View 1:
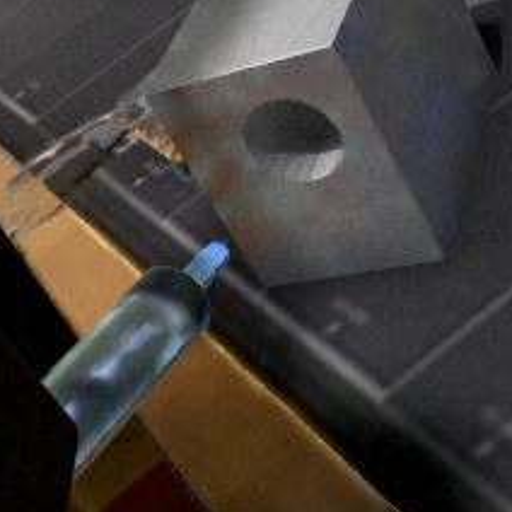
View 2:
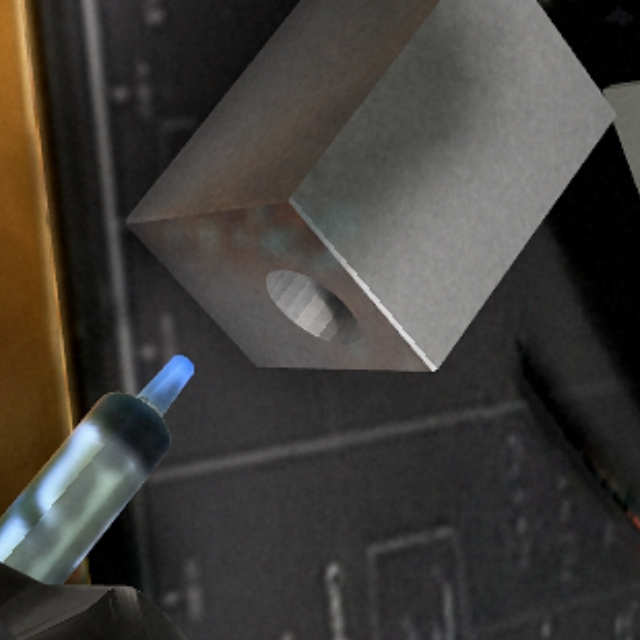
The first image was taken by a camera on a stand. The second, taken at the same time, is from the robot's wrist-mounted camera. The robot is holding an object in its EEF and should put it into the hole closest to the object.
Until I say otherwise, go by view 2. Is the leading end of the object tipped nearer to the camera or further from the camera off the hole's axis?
further
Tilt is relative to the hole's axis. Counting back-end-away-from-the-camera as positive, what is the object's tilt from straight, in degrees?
-13 degrees
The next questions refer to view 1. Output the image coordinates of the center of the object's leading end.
x=220, y=250
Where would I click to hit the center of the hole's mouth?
x=292, y=141
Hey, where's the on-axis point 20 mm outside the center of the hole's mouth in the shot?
x=253, y=231
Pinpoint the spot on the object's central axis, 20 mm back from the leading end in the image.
x=146, y=332
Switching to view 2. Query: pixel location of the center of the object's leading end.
x=184, y=363
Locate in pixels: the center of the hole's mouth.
x=312, y=307
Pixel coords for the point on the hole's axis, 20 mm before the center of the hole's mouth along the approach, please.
x=231, y=417
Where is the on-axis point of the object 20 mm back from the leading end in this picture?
x=102, y=463
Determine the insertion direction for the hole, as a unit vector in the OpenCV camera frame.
[0.59, -0.77, 0.25]
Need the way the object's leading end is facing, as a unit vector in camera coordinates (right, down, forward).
[0.57, -0.69, 0.46]
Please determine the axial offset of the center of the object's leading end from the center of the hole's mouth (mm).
17.8 mm
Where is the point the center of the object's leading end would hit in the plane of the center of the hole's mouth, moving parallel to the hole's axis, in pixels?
x=258, y=266
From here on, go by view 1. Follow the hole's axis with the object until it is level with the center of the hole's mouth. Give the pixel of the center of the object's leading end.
x=256, y=171
